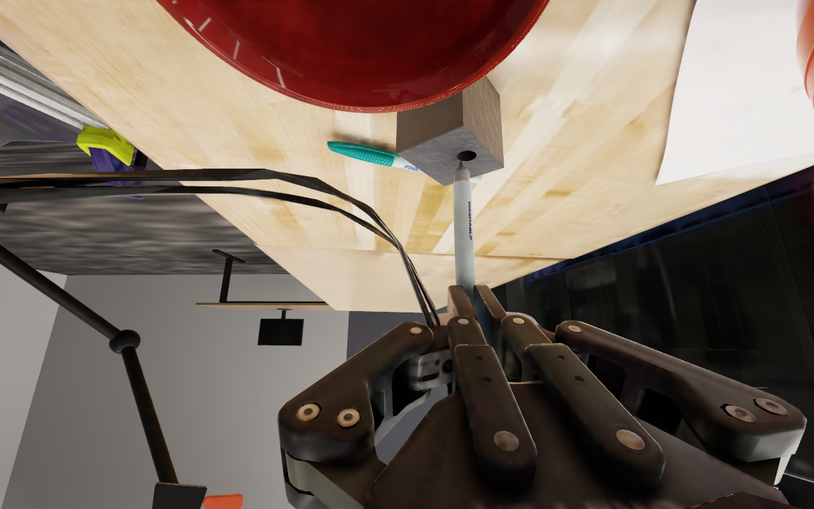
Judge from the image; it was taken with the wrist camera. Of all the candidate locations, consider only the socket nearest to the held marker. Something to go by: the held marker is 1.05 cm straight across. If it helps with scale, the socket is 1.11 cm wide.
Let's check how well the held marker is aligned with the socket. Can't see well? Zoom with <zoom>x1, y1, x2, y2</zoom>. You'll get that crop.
<zoom>420, 140, 530, 250</zoom>
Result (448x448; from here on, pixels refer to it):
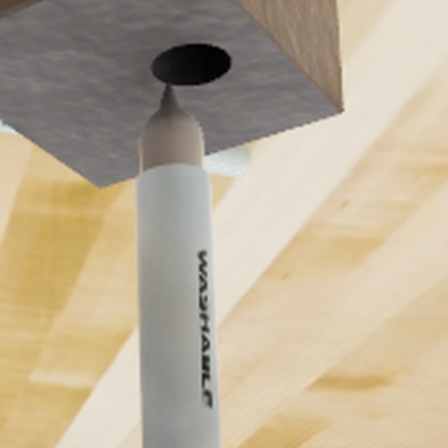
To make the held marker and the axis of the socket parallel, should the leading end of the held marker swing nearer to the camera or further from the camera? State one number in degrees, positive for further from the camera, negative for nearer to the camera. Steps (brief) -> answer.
If it were straight, the held marker would be seen about 60° from end-on
It's seen about 61° from end-on
Its tail end leans 61 - 60 = 1° further from the camera, so its leading end points nearer to the camera
Final answer: 1
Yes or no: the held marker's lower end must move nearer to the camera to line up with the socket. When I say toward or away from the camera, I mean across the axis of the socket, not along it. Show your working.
Leading end at (168, 84), socket at (191, 65)
Gap along the axis ≈ 1.6 mm
Pushed straight in, it lands at (168, 74)
Its miss has a component of 7.6 px further from the camera
Scale that way ≈ 3.76 px/mm
Offset = 7.6 / 3.76 = 2.0 mm
Final answer: Yes
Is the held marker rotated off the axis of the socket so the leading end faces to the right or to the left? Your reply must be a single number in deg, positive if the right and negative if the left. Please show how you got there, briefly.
Leading end at (168, 84)
30 mm back along its center line: (175, 284)
If it were straight, that would be at (174, 283)
The difference has a component of 1.6 px to the right
At about 7.48 px/mm, that's 1.6 / 7.48 = 0.2 mm
Its tail end leans asin(0.2 / 30) = 0° that way
Final answer: 0
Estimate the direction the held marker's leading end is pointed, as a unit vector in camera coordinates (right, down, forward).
[0.01, -0.97, 0.23]
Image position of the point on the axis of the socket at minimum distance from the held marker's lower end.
(191, 75)
